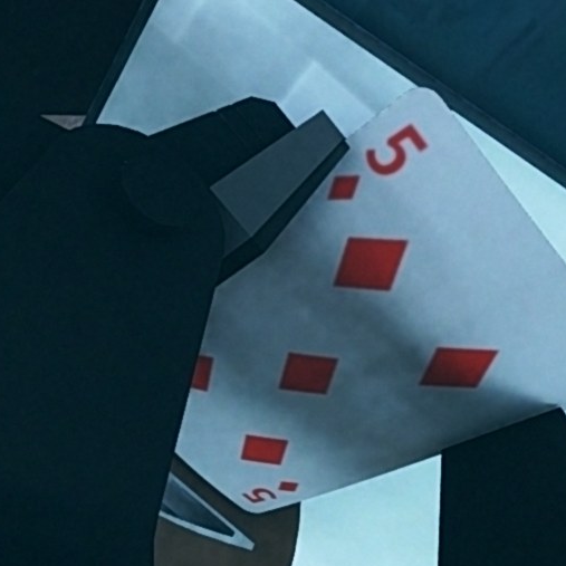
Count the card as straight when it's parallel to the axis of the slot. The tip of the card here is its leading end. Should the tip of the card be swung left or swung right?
It should be swung right.
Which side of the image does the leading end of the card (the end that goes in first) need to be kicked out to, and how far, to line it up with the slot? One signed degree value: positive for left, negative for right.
-16°
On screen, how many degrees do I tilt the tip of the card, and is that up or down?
3°, up
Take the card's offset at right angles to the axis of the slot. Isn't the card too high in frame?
Yes
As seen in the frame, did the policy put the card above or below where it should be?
Above
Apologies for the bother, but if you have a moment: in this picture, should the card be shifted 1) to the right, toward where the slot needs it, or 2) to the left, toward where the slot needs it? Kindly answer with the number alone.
2
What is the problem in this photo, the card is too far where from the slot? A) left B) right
B
